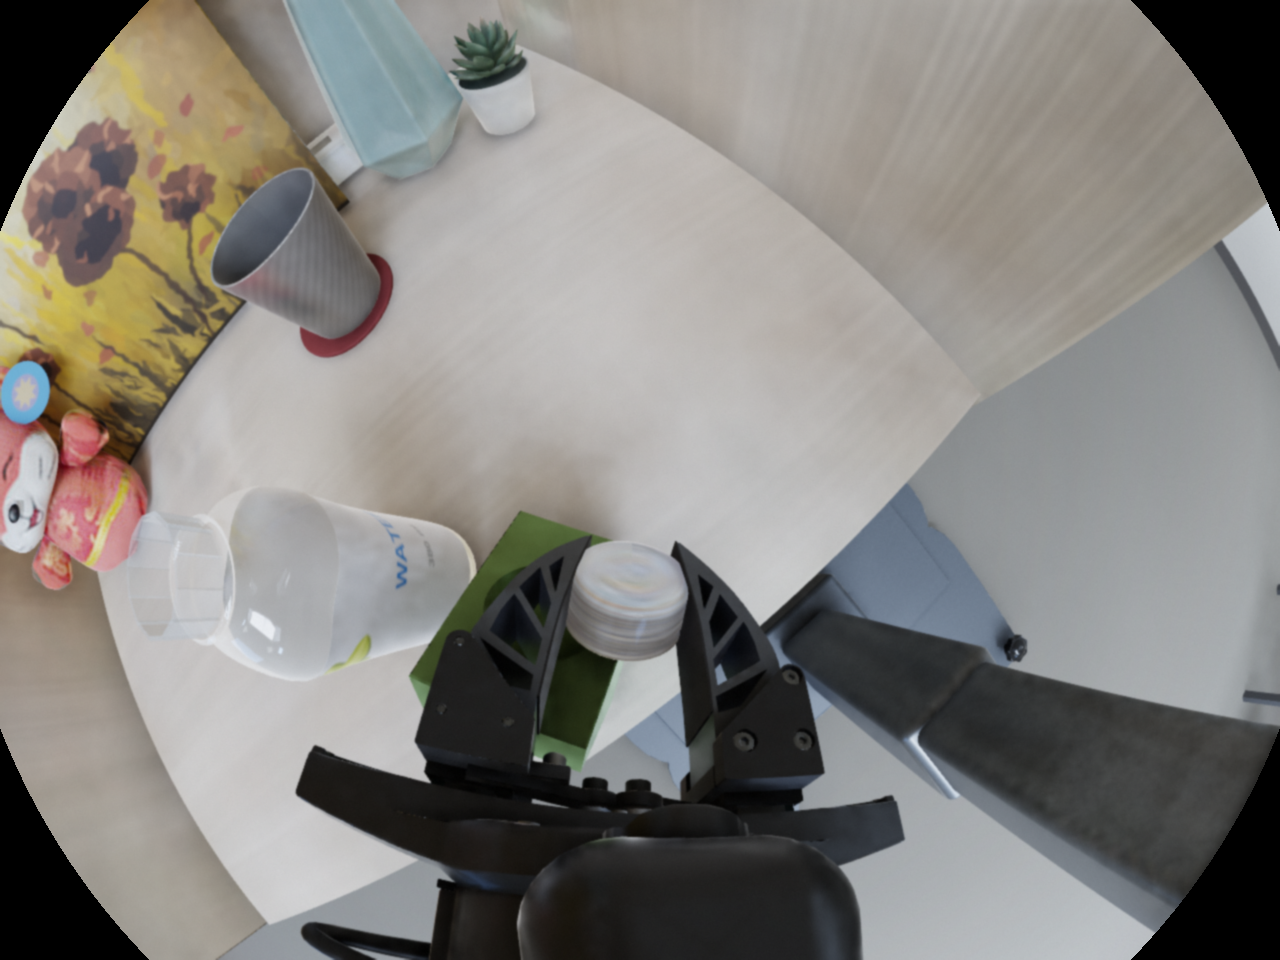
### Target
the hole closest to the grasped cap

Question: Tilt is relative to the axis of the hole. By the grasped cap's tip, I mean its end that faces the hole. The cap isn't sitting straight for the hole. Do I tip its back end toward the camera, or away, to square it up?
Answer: Toward
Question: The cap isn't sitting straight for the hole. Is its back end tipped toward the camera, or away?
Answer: Away
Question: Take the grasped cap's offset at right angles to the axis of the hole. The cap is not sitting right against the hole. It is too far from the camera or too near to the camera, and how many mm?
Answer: Too near to the camera, by 7 mm.
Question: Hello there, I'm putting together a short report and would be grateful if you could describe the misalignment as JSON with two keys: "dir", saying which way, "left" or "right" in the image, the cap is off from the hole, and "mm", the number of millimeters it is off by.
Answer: {"dir": "right", "mm": 29}
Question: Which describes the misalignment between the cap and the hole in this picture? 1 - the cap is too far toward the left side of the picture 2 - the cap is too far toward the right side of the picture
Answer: 2
